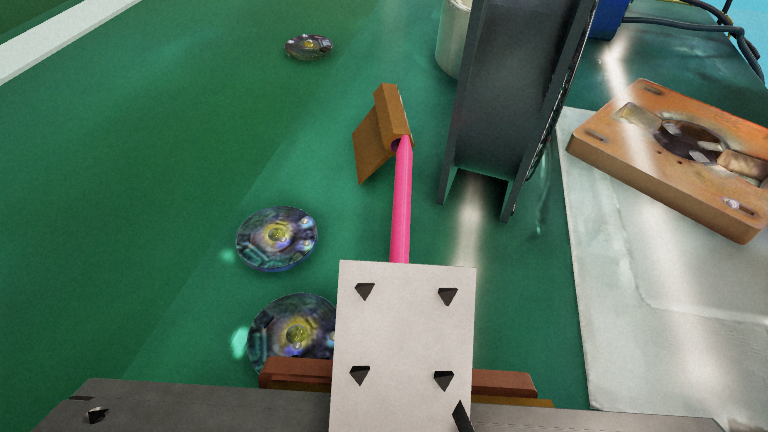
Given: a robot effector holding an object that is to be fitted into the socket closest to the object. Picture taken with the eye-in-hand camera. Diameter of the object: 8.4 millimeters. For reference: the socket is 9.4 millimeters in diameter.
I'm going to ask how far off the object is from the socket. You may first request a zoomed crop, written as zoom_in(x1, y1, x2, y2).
zoom_in(370, 90, 470, 190)
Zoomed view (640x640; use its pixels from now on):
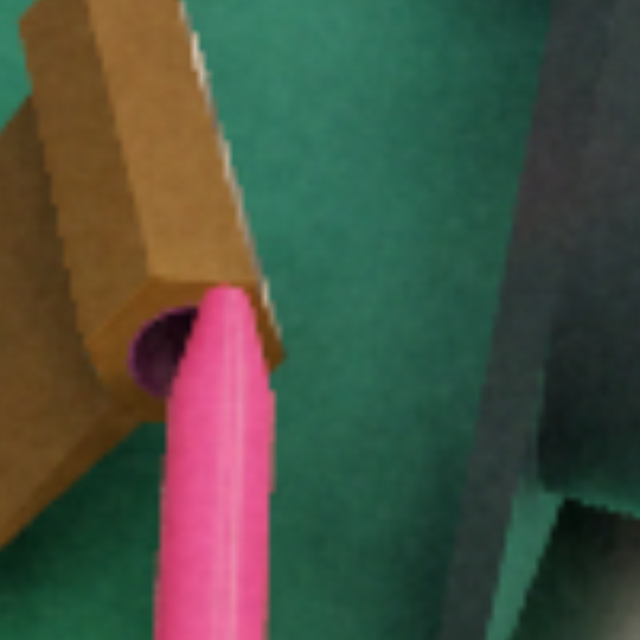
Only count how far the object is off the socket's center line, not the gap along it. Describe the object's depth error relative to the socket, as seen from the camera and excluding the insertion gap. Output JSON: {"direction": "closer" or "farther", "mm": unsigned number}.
{"direction": "closer", "mm": 4.8}
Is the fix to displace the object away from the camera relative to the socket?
Yes
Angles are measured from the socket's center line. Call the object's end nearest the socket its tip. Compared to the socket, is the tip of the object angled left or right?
Right.
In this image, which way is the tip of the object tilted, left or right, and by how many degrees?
Right, 12 degrees
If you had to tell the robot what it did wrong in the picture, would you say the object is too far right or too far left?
I'd say it's too far right.
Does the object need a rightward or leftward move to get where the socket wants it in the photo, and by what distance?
Leftward, 4.2 mm
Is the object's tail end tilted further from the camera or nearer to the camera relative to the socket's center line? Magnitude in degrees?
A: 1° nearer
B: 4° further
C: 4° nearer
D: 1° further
B
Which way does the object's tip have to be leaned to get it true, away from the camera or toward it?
Away
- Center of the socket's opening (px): [186, 353]
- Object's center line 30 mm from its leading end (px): [211, 584]
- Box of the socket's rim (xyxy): [131, 309, 240, 396]
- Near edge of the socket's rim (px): [174, 310]
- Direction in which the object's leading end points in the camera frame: [0.07, -0.82, 0.57]
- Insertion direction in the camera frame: [-0.13, -0.74, 0.66]
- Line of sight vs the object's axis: 44°
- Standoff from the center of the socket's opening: 1.0 mm
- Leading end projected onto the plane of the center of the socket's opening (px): [223, 296]
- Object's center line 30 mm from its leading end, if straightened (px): [291, 551]
